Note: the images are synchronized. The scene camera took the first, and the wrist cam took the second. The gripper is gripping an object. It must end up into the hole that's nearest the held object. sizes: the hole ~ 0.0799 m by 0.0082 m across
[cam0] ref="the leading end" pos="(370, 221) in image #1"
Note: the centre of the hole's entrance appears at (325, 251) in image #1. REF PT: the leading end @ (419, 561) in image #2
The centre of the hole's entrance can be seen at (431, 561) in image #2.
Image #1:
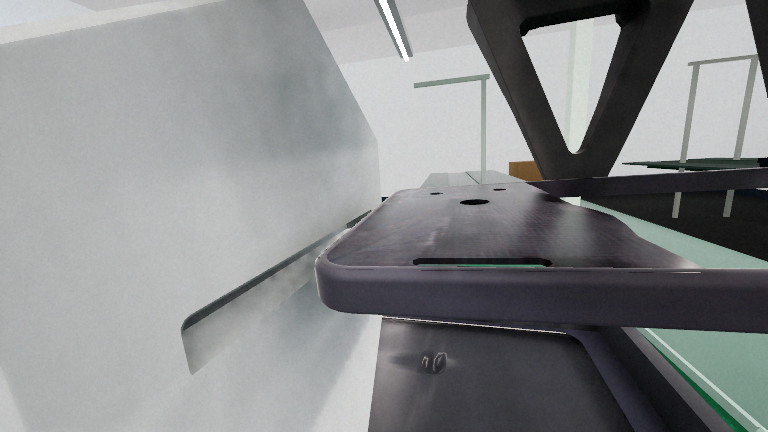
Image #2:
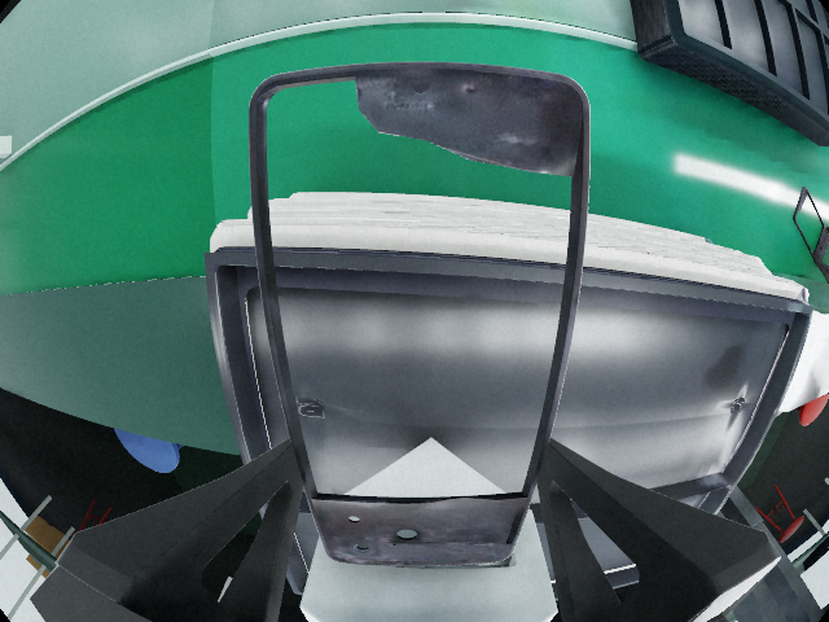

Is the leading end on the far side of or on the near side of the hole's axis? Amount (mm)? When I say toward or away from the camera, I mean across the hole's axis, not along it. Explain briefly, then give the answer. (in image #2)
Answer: Image #2: leading end at (419, 561), hole at (431, 561)
Image #1: leading end at (370, 221), hole at (325, 251)
Let g be the gap along the axis, d the offset away from image #2's camera, and s the offset to the right in image #2
s ≈ -5.4 mm
In image #2 it looks -1.0 mm out along the axis: 0.5 g + 0.86 d + 0.03 s = -1.0
In image #1 it looks 11.5 mm out along the axis: 0.88 g + 0.11 d - 0.46 s = 11.5
Solving: g = 11.2 mm, d = -7.5 mm
Final answer: 7.5 mm to the near side
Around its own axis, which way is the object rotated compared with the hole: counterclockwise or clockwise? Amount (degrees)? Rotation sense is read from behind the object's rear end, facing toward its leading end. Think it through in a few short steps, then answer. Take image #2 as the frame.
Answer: Across its leading end, its midline runs from (337, 558) to (501, 557)
Matched to the hole, that would run from (338, 556) to (501, 559)
So it's rolled about 2° counterclockwise
Final answer: 2° counterclockwise
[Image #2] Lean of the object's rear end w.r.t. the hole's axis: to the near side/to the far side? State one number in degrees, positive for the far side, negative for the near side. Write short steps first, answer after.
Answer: Leading end at (419, 561)
50 mm back along its center line: (420, 491)
If it were straight, that would be at (428, 489)
The difference has a component of 2.5 px to the near side
At about 2.17 px/mm, that's 2.5 / 2.17 = 1.2 mm
Its rear end leans asin(1.2 / 50) = 1° that way, so its leading end points to the far side
Final answer: -1
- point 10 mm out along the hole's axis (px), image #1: (360, 252)
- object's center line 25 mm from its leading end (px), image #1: (466, 217)
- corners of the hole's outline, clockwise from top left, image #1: (177, 321), (372, 208), (373, 228), (190, 376)
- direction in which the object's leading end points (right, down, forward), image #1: [-0.97, 0.04, 0.24]
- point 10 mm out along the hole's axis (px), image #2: (433, 551)
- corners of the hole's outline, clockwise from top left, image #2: (347, 547), (514, 552), (517, 566), (344, 561)
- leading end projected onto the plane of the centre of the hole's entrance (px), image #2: (418, 573)
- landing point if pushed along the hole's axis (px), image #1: (333, 221)
